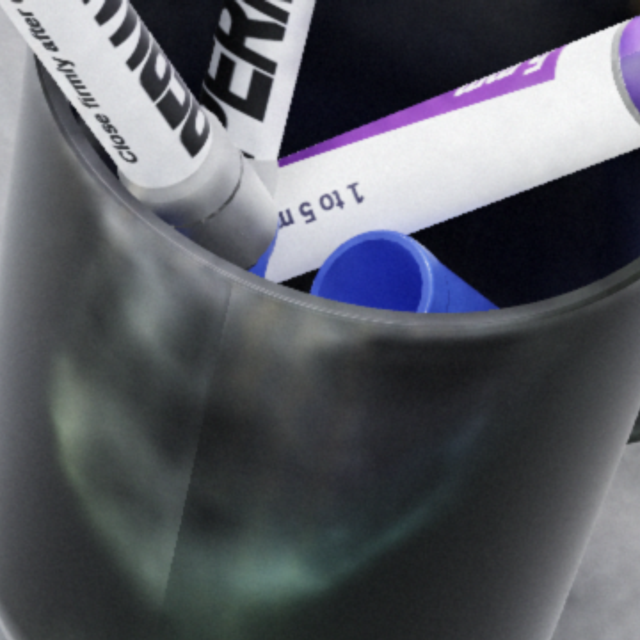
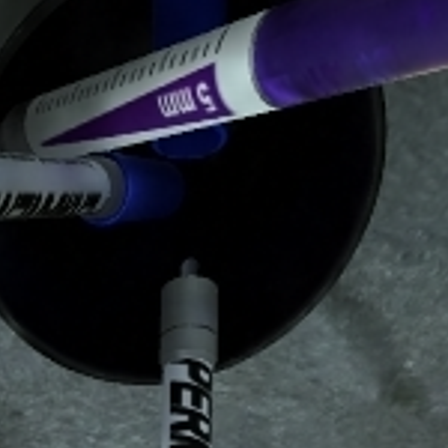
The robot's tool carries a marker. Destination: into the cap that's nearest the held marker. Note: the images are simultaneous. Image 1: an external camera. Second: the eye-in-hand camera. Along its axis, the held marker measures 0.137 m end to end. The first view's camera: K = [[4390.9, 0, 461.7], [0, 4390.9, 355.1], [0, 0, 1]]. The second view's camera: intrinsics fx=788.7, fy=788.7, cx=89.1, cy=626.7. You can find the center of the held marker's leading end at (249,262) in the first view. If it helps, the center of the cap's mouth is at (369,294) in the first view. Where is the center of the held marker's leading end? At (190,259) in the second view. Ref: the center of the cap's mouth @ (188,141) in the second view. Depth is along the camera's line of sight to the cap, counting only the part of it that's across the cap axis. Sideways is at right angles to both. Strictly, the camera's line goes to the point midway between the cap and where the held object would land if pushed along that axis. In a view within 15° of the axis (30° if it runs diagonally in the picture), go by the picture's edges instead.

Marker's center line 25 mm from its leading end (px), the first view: (169,151)
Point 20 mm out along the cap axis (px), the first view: (290,237)
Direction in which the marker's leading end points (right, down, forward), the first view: [0.31, 0.48, 0.82]
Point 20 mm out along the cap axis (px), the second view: (188,235)
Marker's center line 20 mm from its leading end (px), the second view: (188,341)
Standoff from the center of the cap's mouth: 23 mm
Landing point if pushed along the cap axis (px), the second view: (190,152)
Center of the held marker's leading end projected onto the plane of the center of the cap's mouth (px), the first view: (344,328)
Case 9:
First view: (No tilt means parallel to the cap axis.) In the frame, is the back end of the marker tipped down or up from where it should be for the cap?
up
